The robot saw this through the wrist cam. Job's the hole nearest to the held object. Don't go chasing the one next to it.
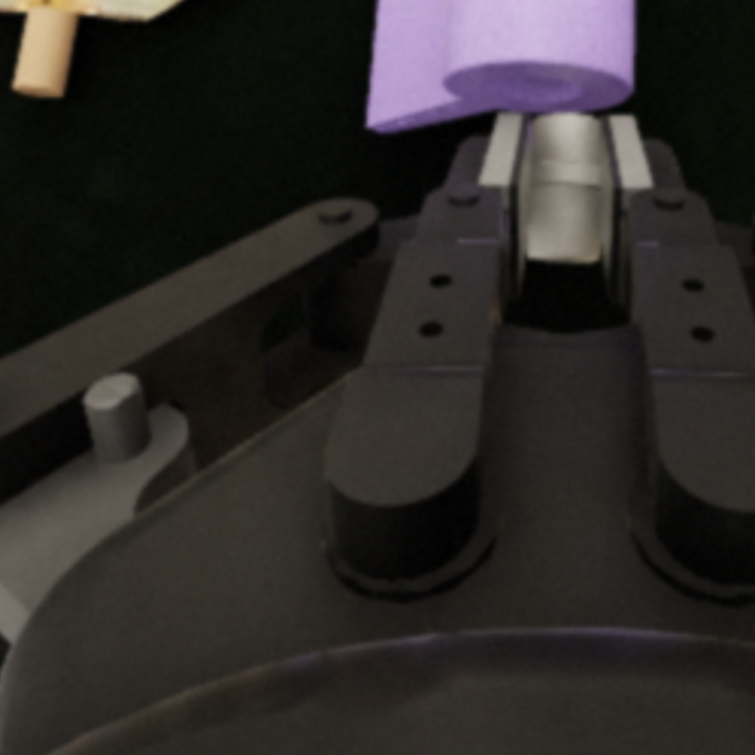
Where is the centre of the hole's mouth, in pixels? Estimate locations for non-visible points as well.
(537, 90)
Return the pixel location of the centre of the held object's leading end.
(567, 120)
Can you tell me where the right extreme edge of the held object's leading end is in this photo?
(602, 122)
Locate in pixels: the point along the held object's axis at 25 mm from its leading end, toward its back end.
(563, 236)
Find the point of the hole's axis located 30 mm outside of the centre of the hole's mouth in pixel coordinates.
(532, 229)
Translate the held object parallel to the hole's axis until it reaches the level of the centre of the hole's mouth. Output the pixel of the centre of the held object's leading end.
(568, 93)
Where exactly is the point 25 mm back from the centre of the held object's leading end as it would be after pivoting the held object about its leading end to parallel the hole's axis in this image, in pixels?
(564, 236)
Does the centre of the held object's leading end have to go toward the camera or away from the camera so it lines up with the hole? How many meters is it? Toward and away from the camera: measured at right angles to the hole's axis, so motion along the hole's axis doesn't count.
Unclear from this view: somewhere between 0.005 m toward and 0.006 m away. A closer look or another angle would help.
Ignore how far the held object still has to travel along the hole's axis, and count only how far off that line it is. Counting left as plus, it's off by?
-7 mm
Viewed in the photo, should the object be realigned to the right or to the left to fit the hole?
Left
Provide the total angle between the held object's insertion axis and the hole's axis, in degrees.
0.8 deg
